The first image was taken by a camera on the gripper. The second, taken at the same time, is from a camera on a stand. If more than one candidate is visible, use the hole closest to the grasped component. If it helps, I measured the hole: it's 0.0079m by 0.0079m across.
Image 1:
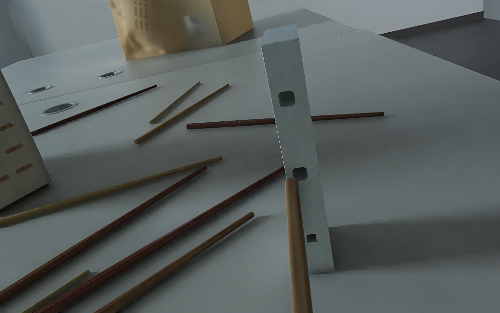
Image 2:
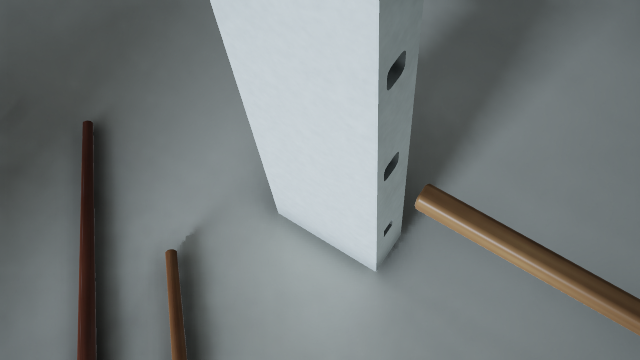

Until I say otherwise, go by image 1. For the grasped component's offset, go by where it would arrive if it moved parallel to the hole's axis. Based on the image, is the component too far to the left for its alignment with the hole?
Yes
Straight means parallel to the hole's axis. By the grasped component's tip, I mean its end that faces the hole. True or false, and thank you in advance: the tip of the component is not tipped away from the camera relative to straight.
True
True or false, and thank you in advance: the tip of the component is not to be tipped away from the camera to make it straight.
False
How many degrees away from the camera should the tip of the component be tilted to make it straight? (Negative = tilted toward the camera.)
4.0°
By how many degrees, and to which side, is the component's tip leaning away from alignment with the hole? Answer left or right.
1.6 degrees, left
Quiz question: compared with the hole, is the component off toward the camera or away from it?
Toward it
